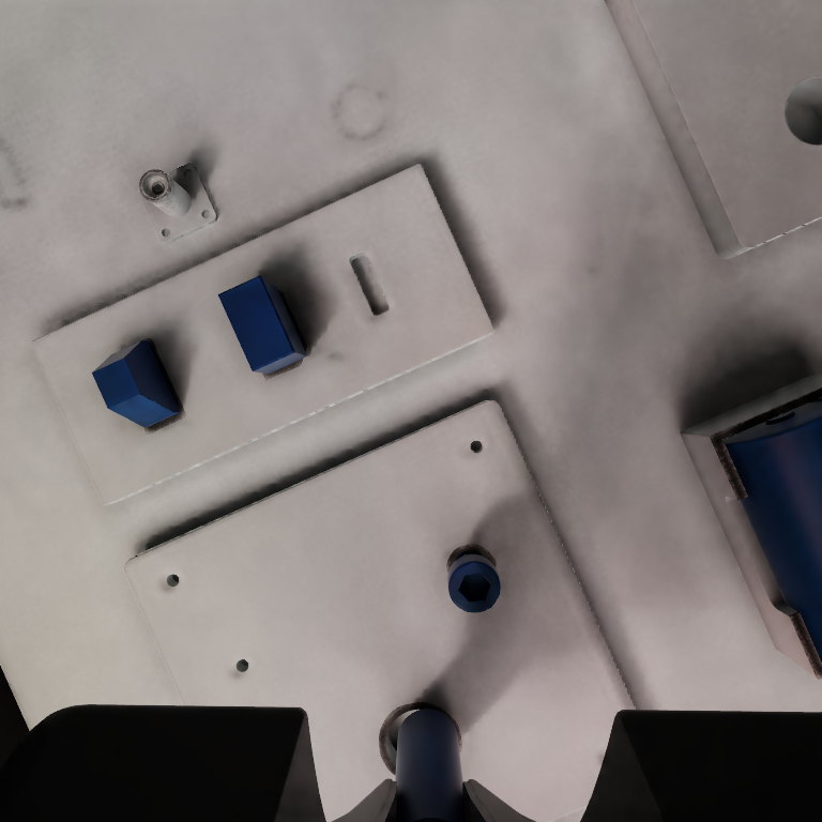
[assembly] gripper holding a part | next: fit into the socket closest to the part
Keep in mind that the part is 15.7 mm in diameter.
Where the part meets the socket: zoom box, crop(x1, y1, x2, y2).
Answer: crop(300, 592, 530, 822)
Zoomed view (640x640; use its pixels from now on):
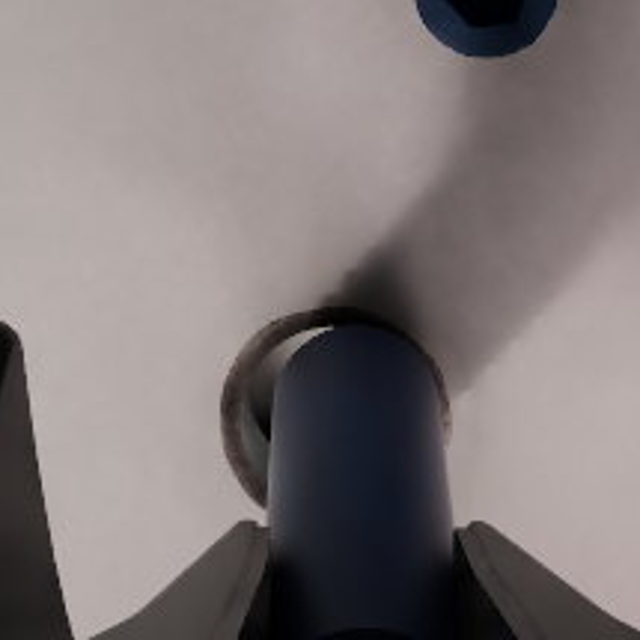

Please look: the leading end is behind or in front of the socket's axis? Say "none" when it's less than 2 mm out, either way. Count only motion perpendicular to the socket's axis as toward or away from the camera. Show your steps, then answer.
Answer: Leading end at (356, 406), socket at (336, 421)
Gap along the axis ≈ 4.5 mm
Pushed straight in, it lands at (355, 383)
Its miss has a component of 38.1 px toward the viewer
Scale that way ≈ 10.28 px/mm
Offset = 38.1 / 10.28 = 3.7 mm
Answer: In front

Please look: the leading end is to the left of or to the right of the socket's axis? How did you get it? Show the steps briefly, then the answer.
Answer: Leading end at (356, 406), socket at (336, 421)
Gap along the axis ≈ 4.5 mm
Pushed straight in, it lands at (355, 383)
Its miss has a component of 19.3 px to the right
Scale that way ≈ 10.34 px/mm
Offset = 19.3 / 10.34 = 1.9 mm
Answer: Right
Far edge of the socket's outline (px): (335, 517)
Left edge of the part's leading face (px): (273, 405)
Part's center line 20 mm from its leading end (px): (359, 519)
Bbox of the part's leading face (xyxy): [273, 323, 438, 489]
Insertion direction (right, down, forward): [0.02, -0.01, 1.00]
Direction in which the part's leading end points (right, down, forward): [0.01, 0.01, 1.00]
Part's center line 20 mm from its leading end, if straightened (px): (356, 524)
